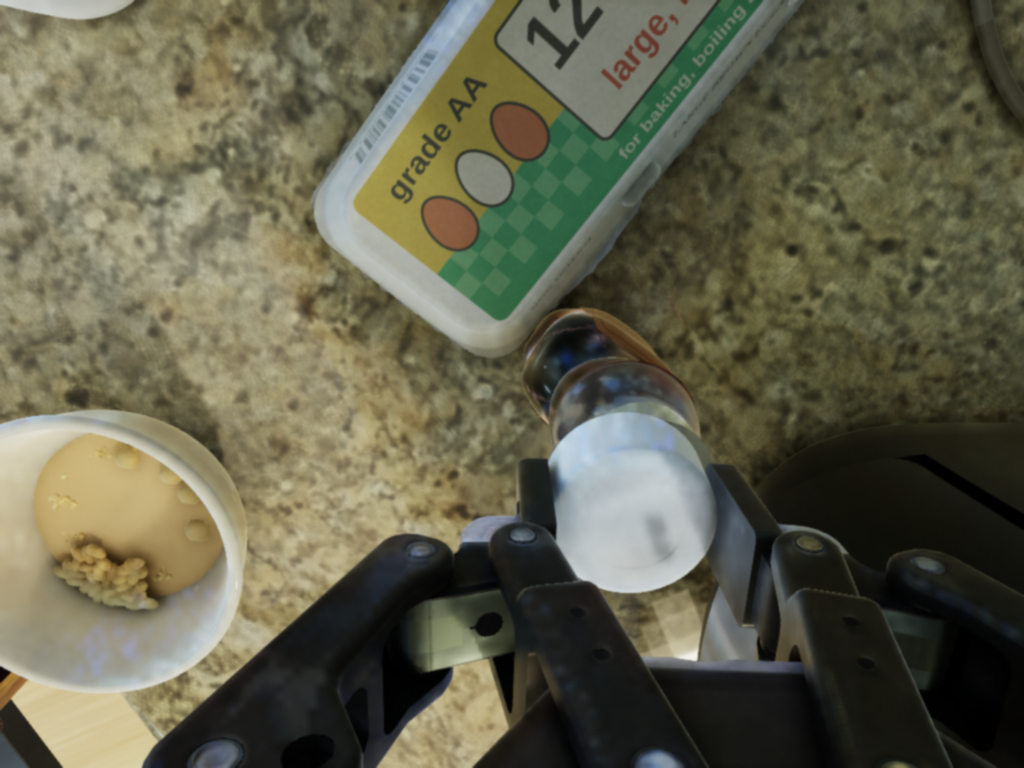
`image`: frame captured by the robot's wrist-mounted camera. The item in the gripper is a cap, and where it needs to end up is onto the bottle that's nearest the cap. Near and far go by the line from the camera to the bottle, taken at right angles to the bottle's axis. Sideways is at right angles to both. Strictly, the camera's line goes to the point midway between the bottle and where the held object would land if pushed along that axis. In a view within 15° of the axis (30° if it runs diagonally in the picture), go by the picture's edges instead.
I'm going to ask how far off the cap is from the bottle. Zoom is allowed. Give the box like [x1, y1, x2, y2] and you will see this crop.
[440, 330, 810, 700]
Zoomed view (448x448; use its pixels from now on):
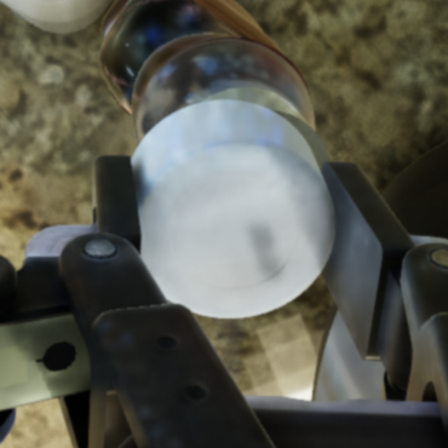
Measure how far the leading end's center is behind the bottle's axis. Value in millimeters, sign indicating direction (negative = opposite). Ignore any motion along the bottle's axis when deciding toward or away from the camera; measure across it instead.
-10.4
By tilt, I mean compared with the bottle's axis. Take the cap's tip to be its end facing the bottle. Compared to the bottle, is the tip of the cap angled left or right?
Right.
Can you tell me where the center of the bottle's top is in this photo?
(256, 180)
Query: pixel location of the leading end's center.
(221, 189)
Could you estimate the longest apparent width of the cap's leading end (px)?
194
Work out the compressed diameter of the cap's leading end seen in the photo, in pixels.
172
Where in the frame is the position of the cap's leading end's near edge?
(178, 109)
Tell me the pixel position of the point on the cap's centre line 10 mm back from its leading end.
(227, 211)
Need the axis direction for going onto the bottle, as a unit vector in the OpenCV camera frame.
[-0.04, -0.29, 0.96]
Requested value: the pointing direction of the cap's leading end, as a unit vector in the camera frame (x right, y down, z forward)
[0.03, -0.31, 0.95]
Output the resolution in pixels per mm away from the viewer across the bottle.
3.8
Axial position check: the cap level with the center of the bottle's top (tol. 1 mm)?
no
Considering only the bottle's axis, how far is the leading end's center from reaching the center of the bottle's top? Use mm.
15.9 mm
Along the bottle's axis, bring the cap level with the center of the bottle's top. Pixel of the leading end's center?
(207, 159)
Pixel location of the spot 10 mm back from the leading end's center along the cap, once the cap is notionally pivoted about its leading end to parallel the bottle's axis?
(231, 210)
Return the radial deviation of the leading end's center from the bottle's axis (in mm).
13.0
